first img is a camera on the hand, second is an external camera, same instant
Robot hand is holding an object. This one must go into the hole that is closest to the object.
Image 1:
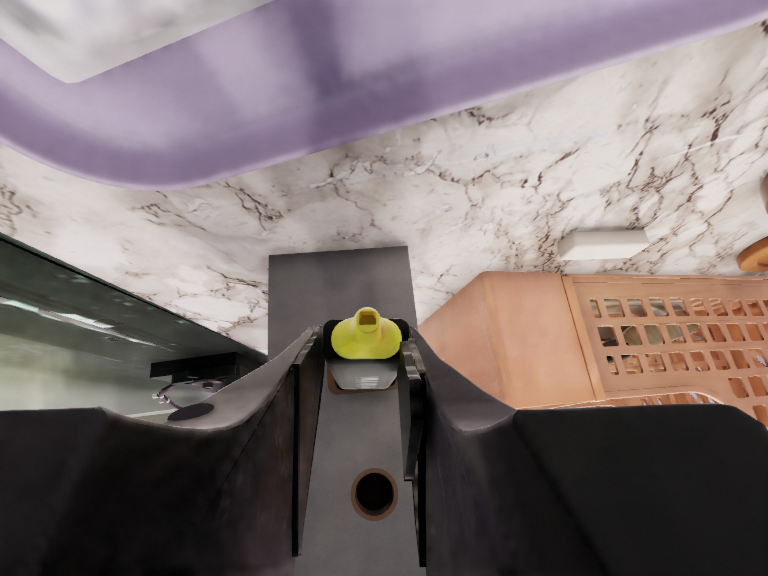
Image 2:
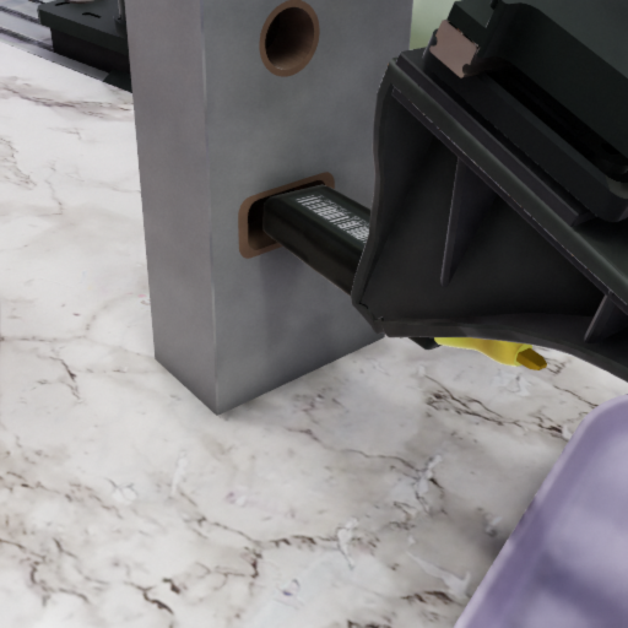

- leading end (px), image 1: [364, 376]
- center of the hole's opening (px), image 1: [365, 370]
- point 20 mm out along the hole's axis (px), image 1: [364, 362]
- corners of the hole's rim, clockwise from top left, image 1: [333, 355], [394, 350], [397, 385], [335, 390]
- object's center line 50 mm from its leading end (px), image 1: [365, 354]
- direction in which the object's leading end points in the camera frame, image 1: [-0.05, 0.37, 0.93]
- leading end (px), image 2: [292, 206]
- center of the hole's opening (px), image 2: [287, 214]
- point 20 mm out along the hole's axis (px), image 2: [329, 240]
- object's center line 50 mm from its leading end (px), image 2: [402, 276]
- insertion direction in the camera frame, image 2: [-0.63, -0.45, 0.64]
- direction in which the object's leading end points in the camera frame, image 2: [-0.61, -0.46, 0.65]
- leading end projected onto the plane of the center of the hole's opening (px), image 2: [289, 204]
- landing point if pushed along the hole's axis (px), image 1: [364, 377]
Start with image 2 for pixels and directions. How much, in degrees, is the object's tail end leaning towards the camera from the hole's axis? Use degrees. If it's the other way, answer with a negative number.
1.0
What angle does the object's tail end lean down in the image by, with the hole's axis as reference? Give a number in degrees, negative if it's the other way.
1.0
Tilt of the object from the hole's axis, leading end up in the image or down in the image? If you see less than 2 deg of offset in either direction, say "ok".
ok
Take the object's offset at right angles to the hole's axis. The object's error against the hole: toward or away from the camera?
Toward
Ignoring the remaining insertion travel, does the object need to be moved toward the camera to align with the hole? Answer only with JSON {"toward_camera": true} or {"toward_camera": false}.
{"toward_camera": false}
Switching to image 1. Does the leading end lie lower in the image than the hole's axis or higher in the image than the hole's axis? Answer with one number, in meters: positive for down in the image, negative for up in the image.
0.003
